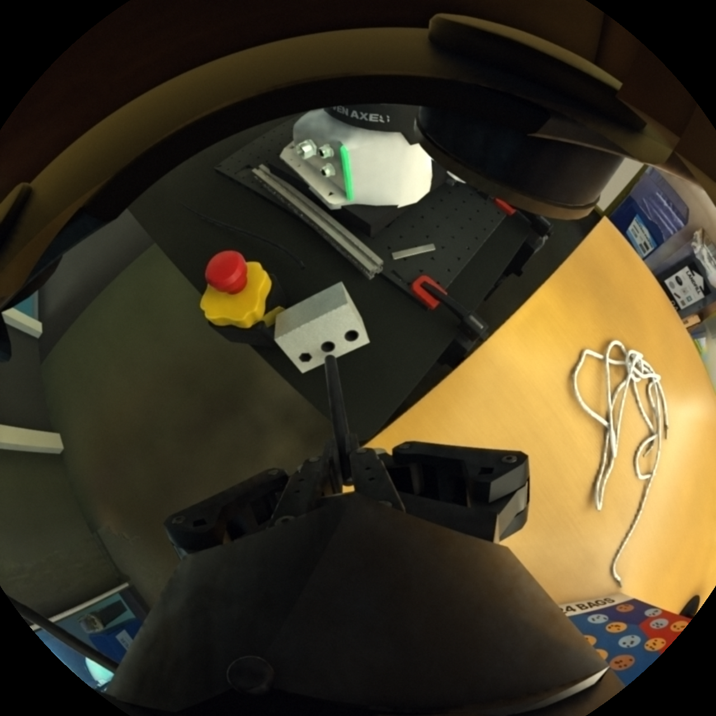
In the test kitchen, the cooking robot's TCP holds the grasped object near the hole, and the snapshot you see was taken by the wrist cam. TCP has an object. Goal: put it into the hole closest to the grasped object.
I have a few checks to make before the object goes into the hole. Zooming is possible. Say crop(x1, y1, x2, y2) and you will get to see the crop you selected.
crop(280, 320, 380, 420)
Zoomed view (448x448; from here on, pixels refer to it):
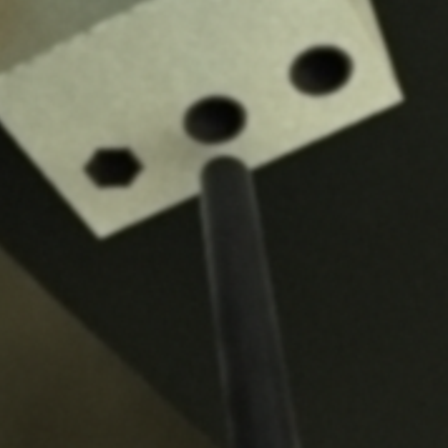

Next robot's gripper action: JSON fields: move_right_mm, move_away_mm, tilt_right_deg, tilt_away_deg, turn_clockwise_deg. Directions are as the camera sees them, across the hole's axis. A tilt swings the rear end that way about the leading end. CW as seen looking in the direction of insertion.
{"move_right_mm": -0.1, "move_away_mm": -3.8, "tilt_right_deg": 1, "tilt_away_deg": 7, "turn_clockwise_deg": 0}

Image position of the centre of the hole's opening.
(215,120)

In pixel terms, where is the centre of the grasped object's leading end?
(223,170)

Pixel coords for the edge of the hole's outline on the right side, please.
(241,116)

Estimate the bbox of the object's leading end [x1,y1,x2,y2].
[200, 150, 247, 189]

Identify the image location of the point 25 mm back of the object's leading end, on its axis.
(235,249)

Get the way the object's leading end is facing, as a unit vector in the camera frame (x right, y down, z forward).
[-0.16, -0.57, 0.81]

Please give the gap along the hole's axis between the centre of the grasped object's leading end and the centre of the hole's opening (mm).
10.7

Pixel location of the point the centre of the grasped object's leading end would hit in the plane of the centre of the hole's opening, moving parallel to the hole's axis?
(218,134)

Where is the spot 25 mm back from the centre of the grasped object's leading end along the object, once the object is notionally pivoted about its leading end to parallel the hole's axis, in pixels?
(238,262)

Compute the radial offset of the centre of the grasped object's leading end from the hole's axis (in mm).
3.8
